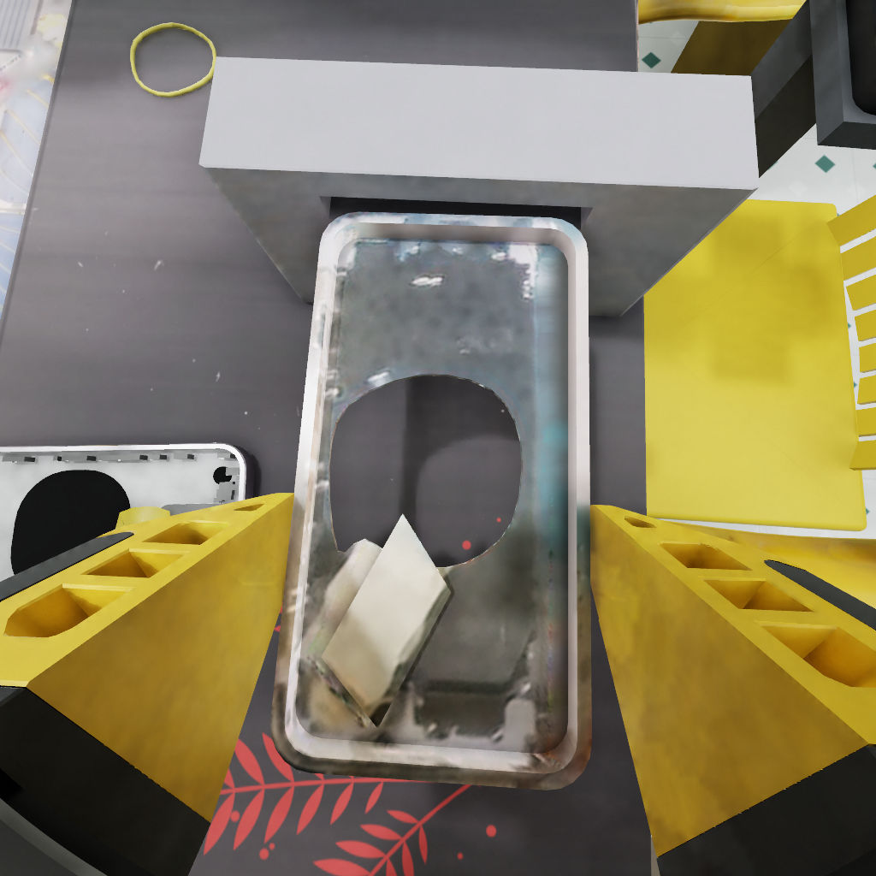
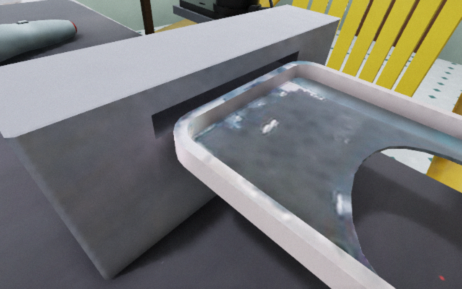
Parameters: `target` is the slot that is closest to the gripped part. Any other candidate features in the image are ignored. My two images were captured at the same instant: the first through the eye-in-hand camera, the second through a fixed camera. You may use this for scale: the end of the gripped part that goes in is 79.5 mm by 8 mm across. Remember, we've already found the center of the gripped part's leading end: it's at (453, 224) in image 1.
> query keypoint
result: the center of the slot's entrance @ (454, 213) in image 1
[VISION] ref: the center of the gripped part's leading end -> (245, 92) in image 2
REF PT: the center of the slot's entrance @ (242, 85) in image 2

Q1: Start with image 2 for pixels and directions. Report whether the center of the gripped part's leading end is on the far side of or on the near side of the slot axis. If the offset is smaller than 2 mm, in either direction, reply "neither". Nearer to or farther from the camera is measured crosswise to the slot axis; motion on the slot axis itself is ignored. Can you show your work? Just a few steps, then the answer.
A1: Image 2: leading end at (245, 92), slot at (242, 85)
Image 1: leading end at (453, 224), slot at (454, 213)
Let g be the gap along the axis, d the offset away from image 2's camera, and s the offset downward in image 2
s ≈ 2.1 mm
In image 2 it looks 2.1 mm out along the axis: 0.84 g + 0.55 d - 0.01 s = 2.1
In image 1 it looks -0.1 mm across the axis (right is positive): 0.83 d - 0.56 s = -0.1
Solving: g = 1.7 mm, d = 1.3 mm
So: neither
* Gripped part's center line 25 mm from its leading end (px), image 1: (450, 299)
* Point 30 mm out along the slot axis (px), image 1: (450, 305)
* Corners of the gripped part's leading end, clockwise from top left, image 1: (342, 211), (568, 218), (559, 236), (349, 230)
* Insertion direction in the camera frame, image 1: [0.05, -0.99, 0.13]
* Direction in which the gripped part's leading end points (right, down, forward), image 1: [0.05, -0.99, 0.13]
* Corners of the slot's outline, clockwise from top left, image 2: (151, 115), (299, 50), (294, 68), (155, 139)
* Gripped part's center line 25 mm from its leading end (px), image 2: (300, 121)
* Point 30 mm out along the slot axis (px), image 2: (311, 119)
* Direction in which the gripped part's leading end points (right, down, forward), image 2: [-0.73, -0.49, 0.48]
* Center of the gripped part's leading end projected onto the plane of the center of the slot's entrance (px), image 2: (242, 91)
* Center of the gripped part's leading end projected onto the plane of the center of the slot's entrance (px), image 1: (454, 219)
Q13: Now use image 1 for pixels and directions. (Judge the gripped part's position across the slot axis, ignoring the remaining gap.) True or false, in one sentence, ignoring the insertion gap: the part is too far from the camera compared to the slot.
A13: True, it is too far from the camera.
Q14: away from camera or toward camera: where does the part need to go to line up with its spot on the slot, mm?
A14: toward camera, 2.4 mm
